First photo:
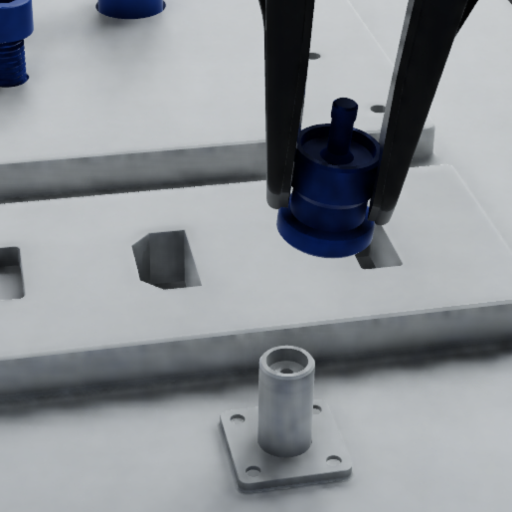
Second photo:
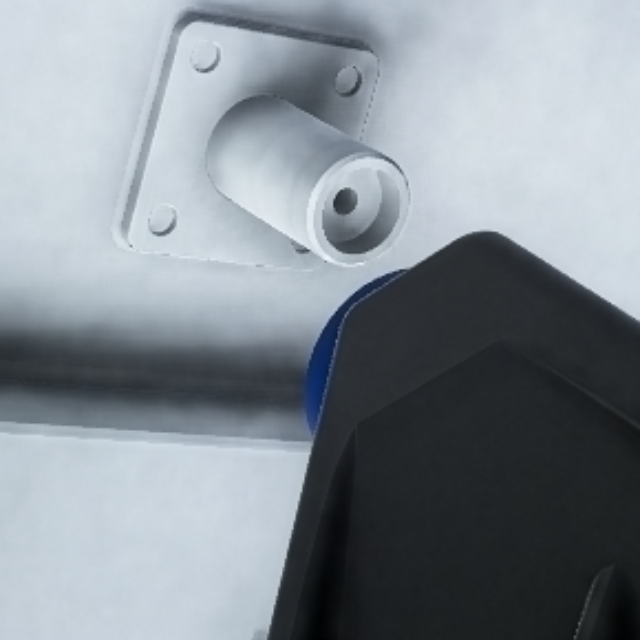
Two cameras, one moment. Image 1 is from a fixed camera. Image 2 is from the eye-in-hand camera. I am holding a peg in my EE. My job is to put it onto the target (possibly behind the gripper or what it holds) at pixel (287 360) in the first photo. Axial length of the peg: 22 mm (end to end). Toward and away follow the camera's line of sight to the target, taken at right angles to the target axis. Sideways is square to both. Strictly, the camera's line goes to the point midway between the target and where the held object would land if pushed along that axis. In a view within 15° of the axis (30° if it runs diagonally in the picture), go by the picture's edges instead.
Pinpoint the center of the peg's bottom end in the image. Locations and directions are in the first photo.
(324, 231)
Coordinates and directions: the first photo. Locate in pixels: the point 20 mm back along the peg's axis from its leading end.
(344, 112)
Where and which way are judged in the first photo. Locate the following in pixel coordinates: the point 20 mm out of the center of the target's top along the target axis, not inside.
(290, 246)
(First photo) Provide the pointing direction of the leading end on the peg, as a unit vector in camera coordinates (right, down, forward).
[-0.12, 0.83, 0.54]
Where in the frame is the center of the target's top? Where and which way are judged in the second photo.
(361, 211)
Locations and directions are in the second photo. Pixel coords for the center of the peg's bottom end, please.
(404, 376)
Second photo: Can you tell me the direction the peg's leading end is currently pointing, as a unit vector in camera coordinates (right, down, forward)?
[-0.50, -0.18, 0.84]
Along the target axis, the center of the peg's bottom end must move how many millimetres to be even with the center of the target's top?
18 mm
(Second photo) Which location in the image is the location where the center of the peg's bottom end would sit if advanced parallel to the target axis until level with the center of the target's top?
(262, 281)
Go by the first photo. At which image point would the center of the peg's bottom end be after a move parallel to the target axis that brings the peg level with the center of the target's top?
(319, 333)
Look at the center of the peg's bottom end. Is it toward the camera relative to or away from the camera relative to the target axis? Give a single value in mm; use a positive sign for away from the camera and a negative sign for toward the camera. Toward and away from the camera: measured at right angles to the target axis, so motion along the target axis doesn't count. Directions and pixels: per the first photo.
7
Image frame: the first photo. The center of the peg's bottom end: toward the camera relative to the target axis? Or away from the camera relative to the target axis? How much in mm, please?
Away, 7 mm
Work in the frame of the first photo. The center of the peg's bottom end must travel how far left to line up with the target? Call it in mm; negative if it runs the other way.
5
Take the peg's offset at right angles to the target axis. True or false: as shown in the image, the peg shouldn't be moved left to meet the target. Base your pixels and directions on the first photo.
False
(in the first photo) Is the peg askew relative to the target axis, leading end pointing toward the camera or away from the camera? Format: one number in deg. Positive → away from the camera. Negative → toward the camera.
3.0
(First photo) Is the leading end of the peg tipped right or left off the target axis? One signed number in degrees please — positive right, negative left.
-5.7
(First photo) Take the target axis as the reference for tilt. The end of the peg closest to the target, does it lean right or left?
It leans left.
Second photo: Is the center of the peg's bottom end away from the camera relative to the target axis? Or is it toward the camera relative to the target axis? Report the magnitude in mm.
Toward, 4 mm
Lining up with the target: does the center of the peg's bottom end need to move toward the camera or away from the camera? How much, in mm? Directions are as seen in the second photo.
Away, 4 mm
